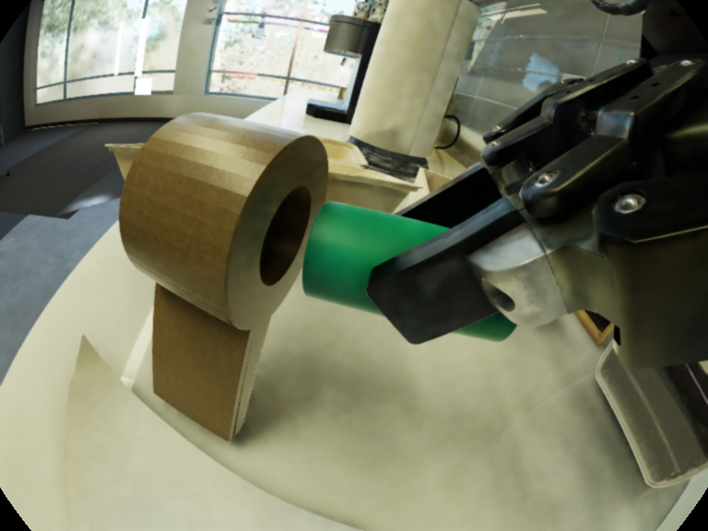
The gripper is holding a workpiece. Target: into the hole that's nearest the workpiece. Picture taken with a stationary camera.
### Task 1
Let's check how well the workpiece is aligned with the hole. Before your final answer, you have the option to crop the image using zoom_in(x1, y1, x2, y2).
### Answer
zoom_in(200, 120, 400, 320)
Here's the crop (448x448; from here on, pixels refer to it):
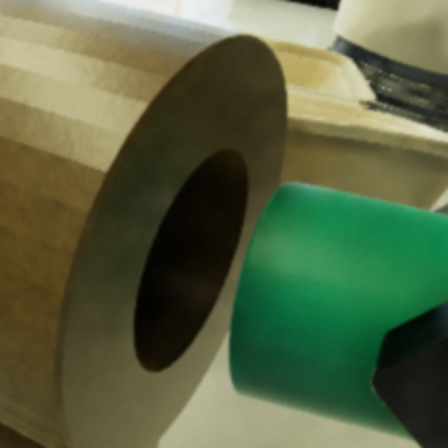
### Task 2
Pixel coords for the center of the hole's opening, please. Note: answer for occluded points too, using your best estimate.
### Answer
(196, 262)
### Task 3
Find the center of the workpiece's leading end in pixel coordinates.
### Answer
(266, 289)
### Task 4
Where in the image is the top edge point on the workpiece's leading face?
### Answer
(293, 183)
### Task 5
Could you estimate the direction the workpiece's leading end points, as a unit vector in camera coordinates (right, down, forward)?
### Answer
[-0.97, -0.24, 0.11]
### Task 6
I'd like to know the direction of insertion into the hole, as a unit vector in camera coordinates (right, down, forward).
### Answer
[-0.93, -0.36, 0.09]
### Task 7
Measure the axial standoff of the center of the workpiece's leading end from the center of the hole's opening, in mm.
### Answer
11 mm
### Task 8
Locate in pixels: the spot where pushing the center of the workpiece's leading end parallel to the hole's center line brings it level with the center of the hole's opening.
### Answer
(196, 261)
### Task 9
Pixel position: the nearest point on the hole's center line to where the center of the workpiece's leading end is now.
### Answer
(266, 289)
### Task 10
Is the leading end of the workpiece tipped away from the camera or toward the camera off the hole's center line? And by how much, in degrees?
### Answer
Away, 1°
